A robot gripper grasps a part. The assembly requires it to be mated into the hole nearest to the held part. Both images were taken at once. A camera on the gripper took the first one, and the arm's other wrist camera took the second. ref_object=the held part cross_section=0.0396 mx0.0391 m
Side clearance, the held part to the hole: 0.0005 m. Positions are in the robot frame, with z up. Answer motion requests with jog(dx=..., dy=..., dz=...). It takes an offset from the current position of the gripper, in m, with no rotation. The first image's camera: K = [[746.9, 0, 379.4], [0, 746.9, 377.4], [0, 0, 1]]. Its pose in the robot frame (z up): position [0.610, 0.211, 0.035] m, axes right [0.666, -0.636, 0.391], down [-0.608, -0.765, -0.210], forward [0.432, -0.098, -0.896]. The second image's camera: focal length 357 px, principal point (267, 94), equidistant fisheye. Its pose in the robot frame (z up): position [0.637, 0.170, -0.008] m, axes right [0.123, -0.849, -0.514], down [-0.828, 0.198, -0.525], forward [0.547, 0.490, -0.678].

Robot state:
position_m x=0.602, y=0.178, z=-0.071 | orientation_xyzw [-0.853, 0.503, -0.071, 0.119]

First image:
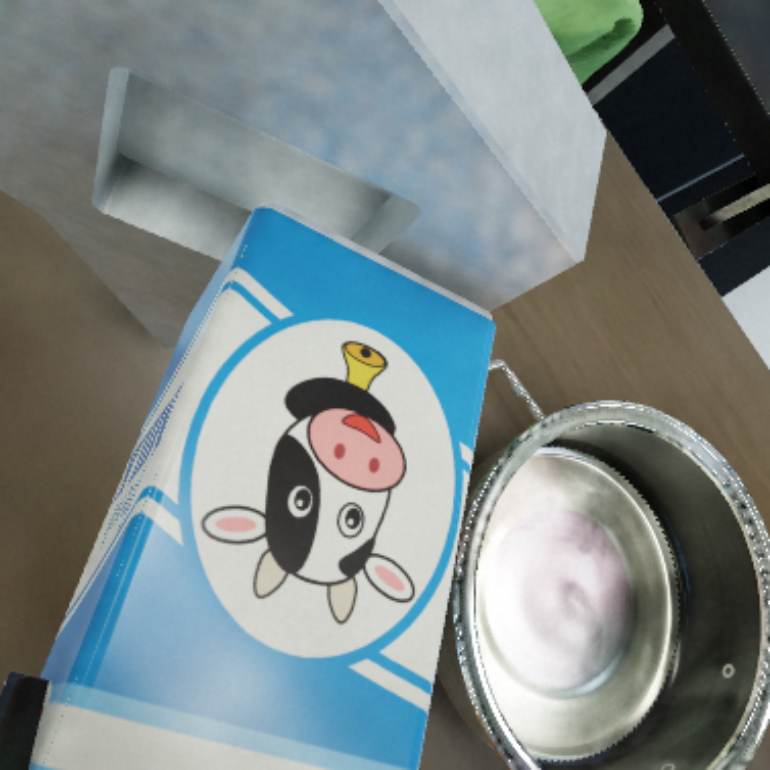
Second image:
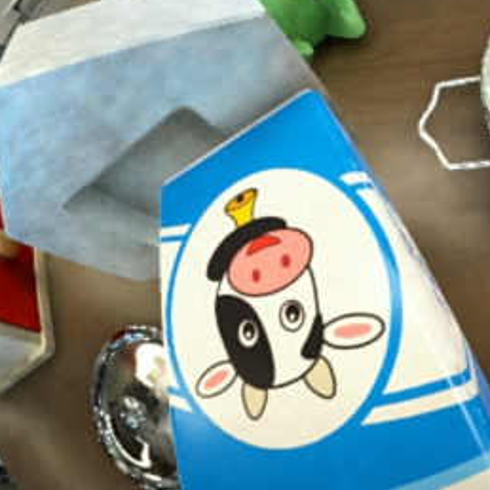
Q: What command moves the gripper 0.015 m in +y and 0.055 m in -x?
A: jog(dx=-0.055, dy=0.015, dz=0.000)
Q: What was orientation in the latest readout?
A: [-0.853, 0.503, -0.071, 0.119]
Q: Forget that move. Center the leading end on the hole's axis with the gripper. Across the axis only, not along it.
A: jog(dx=-0.010, dy=0.017, dz=0.011)
